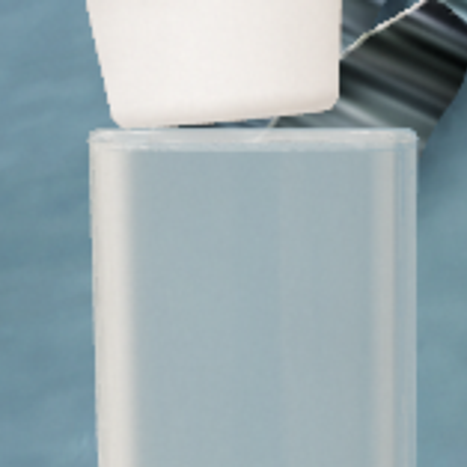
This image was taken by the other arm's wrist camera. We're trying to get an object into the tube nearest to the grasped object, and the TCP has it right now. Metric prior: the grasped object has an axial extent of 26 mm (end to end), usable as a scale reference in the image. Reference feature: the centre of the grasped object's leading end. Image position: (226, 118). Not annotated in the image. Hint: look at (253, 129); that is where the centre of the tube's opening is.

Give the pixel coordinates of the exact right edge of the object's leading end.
(340, 108)
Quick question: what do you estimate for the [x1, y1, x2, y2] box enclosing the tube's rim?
[108, 129, 398, 130]
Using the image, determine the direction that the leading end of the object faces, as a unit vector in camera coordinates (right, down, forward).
[0.09, 0.98, 0.19]
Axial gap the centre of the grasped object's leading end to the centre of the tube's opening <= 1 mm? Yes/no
yes
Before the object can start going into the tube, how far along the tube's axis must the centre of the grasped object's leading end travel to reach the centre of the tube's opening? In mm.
0.7 mm
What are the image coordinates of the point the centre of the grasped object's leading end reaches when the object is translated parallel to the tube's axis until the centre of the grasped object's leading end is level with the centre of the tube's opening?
(227, 129)
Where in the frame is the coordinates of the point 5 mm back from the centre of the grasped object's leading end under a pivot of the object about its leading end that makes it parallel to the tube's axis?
(225, 41)
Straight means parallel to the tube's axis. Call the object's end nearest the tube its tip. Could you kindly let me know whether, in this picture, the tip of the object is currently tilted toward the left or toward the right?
The tip is tilted toward the right.
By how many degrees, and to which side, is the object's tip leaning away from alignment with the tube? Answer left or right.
5 degrees, right
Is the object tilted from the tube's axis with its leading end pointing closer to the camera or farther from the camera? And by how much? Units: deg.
1° closer
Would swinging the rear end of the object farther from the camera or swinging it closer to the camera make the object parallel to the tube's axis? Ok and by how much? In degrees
1° closer
